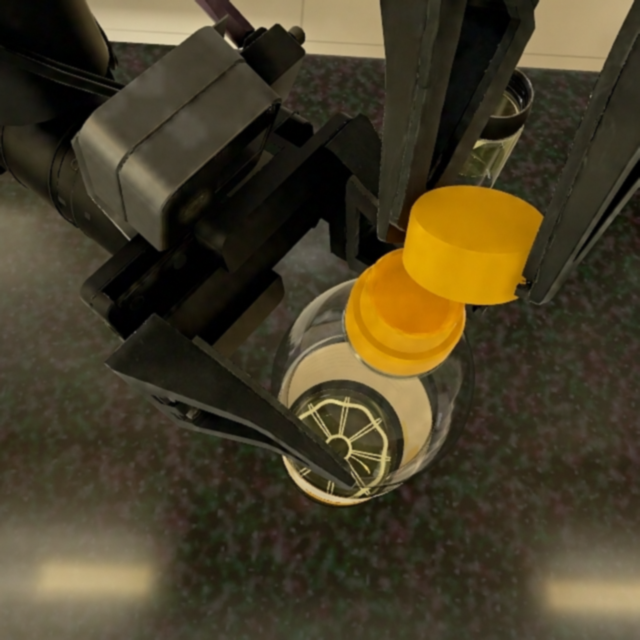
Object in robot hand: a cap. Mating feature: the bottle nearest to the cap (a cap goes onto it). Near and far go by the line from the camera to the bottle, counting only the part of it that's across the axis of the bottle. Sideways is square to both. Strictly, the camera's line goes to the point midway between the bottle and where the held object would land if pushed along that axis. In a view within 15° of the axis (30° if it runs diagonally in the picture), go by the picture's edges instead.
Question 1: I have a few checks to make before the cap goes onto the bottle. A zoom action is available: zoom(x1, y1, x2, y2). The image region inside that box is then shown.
zoom(280, 130, 610, 460)
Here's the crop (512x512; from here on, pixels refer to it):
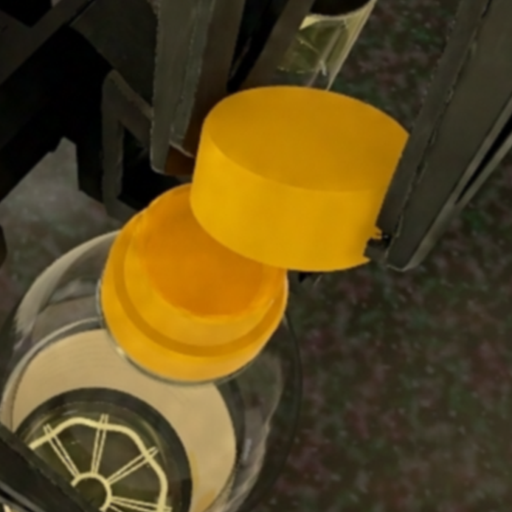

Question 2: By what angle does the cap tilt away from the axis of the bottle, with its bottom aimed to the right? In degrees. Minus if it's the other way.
13

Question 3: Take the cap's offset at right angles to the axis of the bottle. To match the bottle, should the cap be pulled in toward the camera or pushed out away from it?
Pulled in

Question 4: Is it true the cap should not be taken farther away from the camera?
Yes

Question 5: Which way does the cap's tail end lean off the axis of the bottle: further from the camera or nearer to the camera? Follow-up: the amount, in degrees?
24° further

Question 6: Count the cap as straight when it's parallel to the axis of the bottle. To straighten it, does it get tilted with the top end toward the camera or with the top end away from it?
Top toward
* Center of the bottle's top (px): (211, 249)
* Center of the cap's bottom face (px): (289, 209)
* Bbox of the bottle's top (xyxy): [133, 180, 288, 323]
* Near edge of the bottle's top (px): (175, 312)
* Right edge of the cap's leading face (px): (391, 238)
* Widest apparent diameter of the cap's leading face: 206 px
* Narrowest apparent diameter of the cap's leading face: 111 px
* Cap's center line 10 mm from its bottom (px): (305, 149)
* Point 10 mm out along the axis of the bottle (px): (225, 221)
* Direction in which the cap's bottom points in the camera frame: [-0.03, 0.75, 0.66]
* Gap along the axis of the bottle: 12 mm
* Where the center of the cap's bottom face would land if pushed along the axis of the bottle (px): (267, 244)
